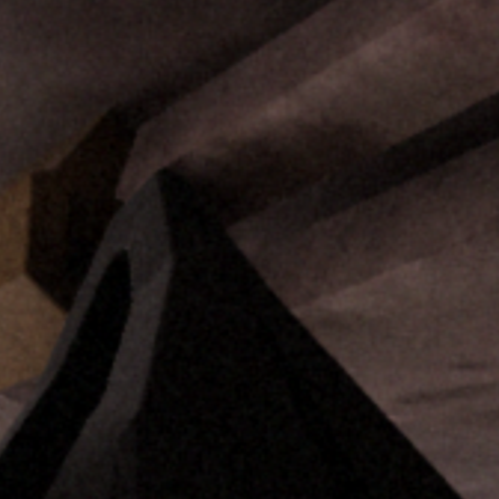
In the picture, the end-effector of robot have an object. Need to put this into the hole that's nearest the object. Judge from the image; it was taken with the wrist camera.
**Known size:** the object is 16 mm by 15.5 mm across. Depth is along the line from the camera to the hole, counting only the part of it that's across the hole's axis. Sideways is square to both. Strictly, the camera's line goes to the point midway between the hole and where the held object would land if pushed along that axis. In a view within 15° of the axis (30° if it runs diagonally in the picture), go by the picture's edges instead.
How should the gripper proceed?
Turn the object 18° counterclockwise, as seen from its tail end. Shift the object 4.3 mm down in the image and 5.7 mm towards the camera. Then slide it straight in.
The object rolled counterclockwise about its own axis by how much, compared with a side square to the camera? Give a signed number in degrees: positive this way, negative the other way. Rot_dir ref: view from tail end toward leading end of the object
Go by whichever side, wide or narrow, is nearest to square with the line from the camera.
32
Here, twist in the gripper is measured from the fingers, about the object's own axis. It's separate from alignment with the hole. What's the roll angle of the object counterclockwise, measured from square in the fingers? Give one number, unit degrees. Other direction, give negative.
-8
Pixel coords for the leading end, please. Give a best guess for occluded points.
[163, 187]
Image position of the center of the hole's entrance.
[107, 247]
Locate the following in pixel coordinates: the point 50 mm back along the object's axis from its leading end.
[392, 55]
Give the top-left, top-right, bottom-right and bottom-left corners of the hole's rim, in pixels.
[69, 190], [147, 217], [145, 302], [64, 279]
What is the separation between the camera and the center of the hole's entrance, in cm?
17.6 cm
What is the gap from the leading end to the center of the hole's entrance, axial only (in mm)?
13.0 mm
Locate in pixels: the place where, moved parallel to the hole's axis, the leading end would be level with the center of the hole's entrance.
[117, 213]
